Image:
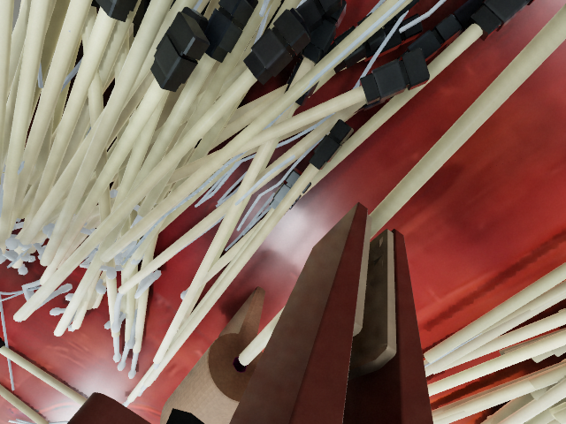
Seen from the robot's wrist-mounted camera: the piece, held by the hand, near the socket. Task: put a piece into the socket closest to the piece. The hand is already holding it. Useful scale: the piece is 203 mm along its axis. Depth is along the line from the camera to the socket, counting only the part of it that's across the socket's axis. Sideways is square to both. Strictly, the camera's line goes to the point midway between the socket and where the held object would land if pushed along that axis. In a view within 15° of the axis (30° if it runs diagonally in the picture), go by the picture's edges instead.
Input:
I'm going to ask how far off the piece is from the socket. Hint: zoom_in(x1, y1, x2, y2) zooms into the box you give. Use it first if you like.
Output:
zoom_in(200, 300, 300, 400)
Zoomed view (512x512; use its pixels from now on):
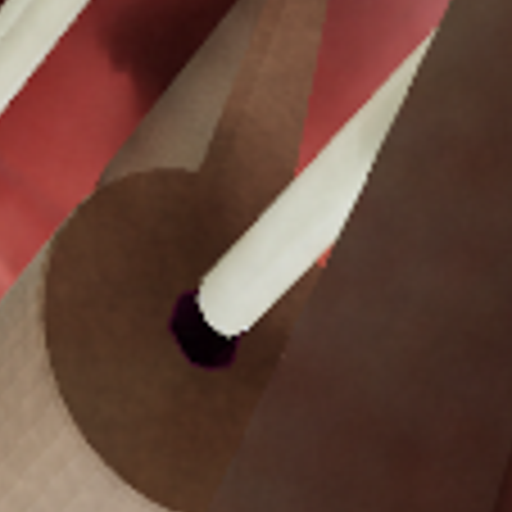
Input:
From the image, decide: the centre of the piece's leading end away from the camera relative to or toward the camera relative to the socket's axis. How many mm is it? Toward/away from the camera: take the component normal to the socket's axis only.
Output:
2.8 mm toward
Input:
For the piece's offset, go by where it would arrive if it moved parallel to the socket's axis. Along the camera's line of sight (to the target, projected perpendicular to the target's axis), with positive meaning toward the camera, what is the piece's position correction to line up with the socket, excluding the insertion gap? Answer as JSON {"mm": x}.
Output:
{"mm": -2.8}
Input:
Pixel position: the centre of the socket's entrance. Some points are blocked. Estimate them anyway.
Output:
[205, 329]
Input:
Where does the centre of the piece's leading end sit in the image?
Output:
[225, 303]
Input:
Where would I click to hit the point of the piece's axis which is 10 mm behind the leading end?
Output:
[292, 234]
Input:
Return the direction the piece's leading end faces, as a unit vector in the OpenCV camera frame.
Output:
[-0.56, 0.74, 0.38]
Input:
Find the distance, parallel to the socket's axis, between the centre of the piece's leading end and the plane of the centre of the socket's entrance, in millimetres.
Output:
6.8 mm
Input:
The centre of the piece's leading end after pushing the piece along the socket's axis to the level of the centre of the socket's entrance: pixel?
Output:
[184, 349]
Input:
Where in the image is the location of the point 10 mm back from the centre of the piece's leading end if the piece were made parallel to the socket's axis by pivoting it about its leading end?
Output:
[290, 232]
